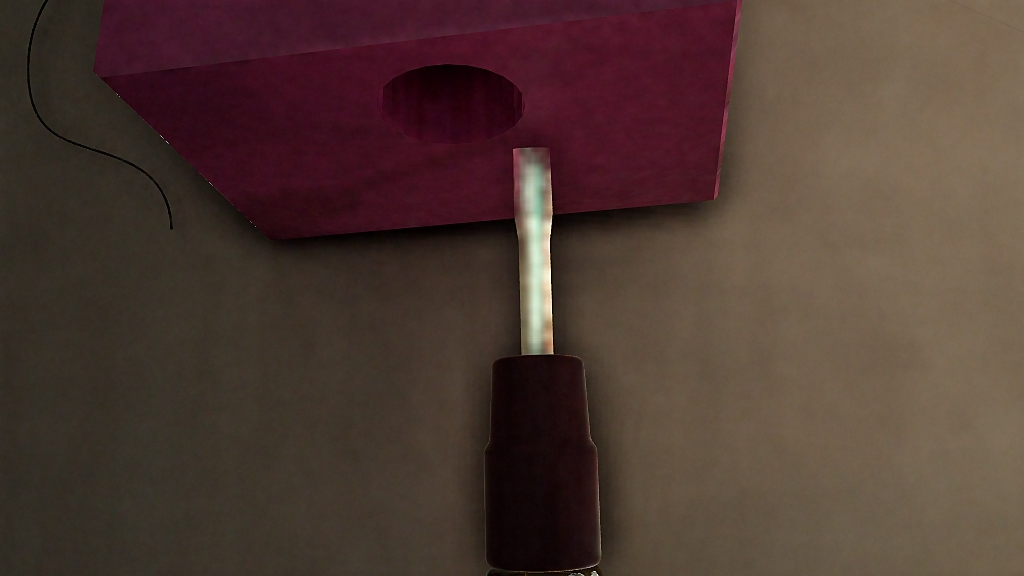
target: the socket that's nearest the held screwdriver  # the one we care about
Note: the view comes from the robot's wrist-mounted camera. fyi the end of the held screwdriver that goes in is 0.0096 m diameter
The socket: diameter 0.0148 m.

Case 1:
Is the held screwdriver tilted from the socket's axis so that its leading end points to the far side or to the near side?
Near side
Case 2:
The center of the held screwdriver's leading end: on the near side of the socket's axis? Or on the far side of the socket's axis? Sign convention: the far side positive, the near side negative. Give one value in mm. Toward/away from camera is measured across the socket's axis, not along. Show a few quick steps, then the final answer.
Leading end at [531, 148], socket at [451, 107]
Gap along the axis ≈ 2.2 mm
Pushed straight in, it lands at [530, 129]
Its miss has a component of 24.1 px to the far side
Scale that way ≈ 5.08 px/mm
Offset = 24.1 / 5.08 = 4.7 mm
Answer: 4.7
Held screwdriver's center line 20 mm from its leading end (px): [537, 338]
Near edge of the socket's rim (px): [447, 64]
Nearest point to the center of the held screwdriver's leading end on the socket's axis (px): [451, 126]
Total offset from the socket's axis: 9.4 mm
